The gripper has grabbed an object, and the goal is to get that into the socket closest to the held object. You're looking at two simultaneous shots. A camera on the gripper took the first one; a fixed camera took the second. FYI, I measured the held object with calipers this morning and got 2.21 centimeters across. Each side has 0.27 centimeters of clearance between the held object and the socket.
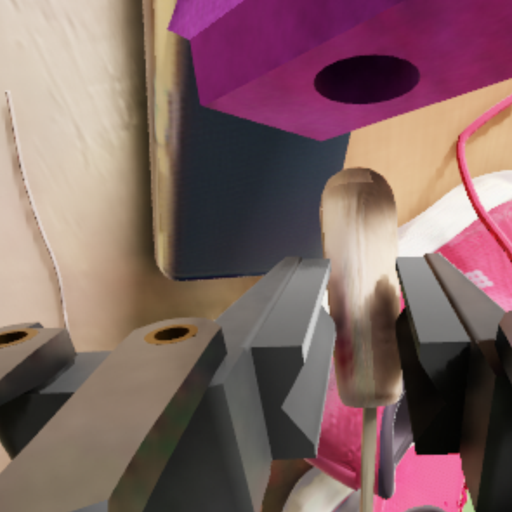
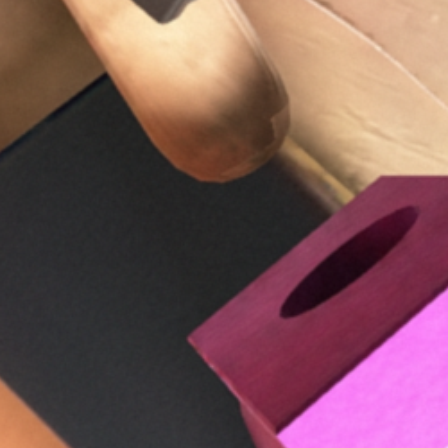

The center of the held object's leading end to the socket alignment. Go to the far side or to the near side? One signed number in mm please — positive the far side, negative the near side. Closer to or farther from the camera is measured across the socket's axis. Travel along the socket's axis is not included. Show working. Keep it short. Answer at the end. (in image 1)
Image 1: leading end at (355, 172), socket at (367, 82)
Image 2: leading end at (254, 166), socket at (349, 260)
Let g be the gap along the axis, d the offset away from image 1's camera, and s the offset to the right in image 1
s ≈ -4.7 mm
In image 1 it looks 20.5 mm out along the axis: 0.93 g + 0.37 d + 0.01 s = 20.5
In image 2 it looks -2.5 mm across the axis (right is positive): -0.88 d - 0.47 s = -2.5
Solving: g = 20.0 mm, d = 5.4 mm
Final answer: -5.4
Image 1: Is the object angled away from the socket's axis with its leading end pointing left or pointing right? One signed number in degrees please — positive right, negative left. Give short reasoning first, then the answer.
Leading end at (355, 172)
50 mm back along its center line: (367, 345)
If it were straight, that would be at (368, 342)
The difference has a component of 1.4 px left
At about 3.2 px/mm, that's 1.4 / 3.2 = 0.4 mm
Its tail end leans asin(0.4 / 50) = 0° that way
Final answer: 0
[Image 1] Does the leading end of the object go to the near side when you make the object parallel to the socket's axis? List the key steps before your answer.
If it were straight, the object would be seen about 78° from end-on
It's seen about 71° from end-on
Its tail end leans 78 - 71 = 7° to the near side, so its leading end points to the far side
Final answer: yes
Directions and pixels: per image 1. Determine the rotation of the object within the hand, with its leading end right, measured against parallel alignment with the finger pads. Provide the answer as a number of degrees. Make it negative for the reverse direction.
-2
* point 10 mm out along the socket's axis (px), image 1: (369, 125)
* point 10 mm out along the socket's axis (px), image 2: (309, 211)
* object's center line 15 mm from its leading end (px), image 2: (201, 83)
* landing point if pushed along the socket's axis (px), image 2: (331, 263)
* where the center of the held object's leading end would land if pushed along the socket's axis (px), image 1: (350, 92)
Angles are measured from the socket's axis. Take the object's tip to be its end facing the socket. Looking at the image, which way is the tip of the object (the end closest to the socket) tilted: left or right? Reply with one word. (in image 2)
left
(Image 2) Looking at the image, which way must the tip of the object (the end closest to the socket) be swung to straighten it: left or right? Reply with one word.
right
